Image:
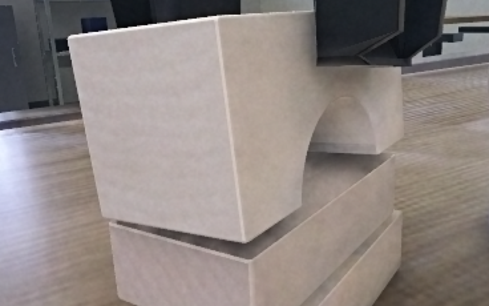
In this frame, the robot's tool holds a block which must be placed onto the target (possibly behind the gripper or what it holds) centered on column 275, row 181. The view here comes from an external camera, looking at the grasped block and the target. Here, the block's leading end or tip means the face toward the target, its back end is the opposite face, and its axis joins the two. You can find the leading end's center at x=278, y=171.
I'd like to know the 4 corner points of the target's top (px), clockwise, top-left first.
x=104, y=220, x=288, y=140, x=398, y=153, x=251, y=261
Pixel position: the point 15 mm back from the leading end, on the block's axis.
x=270, y=95
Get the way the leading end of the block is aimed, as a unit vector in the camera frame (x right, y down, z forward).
[0.10, 0.97, 0.24]
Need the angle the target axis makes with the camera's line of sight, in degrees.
71
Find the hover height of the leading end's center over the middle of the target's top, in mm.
2
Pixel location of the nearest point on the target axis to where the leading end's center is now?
x=275, y=169
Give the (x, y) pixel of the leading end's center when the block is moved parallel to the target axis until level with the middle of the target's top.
x=278, y=183
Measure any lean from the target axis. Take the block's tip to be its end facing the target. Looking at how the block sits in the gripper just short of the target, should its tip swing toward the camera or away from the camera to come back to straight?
Its tip should swing 2° away from the camera.
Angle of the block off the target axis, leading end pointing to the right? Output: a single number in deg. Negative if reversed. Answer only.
4
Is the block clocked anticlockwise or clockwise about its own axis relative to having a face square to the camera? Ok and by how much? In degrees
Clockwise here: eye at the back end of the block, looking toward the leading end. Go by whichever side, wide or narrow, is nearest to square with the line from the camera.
34° clockwise
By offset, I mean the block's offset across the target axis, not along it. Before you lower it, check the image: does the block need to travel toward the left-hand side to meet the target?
Yes
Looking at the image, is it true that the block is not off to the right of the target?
No
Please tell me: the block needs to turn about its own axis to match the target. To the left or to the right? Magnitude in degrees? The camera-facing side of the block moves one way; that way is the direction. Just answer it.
1° right
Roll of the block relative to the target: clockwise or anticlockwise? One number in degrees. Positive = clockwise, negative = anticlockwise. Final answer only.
1
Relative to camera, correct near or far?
Far
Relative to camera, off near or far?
Near
